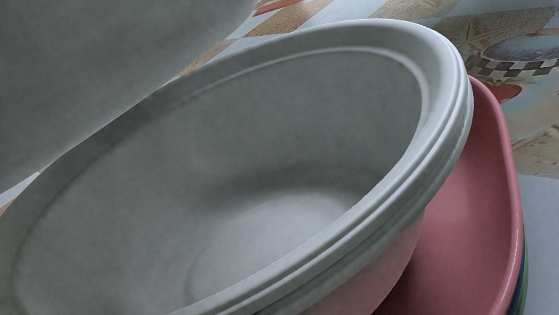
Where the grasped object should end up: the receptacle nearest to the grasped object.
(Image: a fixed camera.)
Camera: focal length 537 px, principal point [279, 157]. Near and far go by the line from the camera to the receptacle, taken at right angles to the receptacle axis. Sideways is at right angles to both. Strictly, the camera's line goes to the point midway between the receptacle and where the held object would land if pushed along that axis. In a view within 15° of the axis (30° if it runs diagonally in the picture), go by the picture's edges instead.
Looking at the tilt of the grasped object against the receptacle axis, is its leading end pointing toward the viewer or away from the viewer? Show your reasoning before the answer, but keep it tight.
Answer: If it were straight, the grasped object would be seen about 76° from end-on
It's seen about 88° from end-on
Its tail end leans 88 - 76 = 12° away from the viewer, so its leading end points toward the viewer
Final answer: toward
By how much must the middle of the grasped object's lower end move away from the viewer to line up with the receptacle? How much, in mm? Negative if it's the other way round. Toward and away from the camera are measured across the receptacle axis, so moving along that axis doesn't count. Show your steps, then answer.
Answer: Leading end at [125, 106], receptacle at [201, 138]
Gap along the axis ≈ 18.4 mm
Pushed straight in, it lands at [162, 165]
Its miss has a component of 3.4 px toward the viewer
Scale that way ≈ 1.39 px/mm
Offset = 3.4 / 1.39 = 2.4 mm
Final answer: 2.4
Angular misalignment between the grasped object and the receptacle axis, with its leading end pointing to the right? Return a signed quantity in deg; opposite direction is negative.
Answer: 6
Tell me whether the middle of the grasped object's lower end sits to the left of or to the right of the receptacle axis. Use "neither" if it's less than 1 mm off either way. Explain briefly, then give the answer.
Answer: Leading end at [125, 106], receptacle at [201, 138]
Gap along the axis ≈ 18.4 mm
Pushed straight in, it lands at [162, 165]
Its miss has a component of 46.8 px to the left
Scale that way ≈ 3.82 px/mm
Offset = 46.8 / 3.82 = 12.3 mm
Final answer: left
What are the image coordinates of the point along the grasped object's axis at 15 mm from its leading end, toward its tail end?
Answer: [85, 54]
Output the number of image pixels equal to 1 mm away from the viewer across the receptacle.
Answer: 1.4
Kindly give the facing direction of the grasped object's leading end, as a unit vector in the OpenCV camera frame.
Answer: [0.55, 0.79, 0.27]
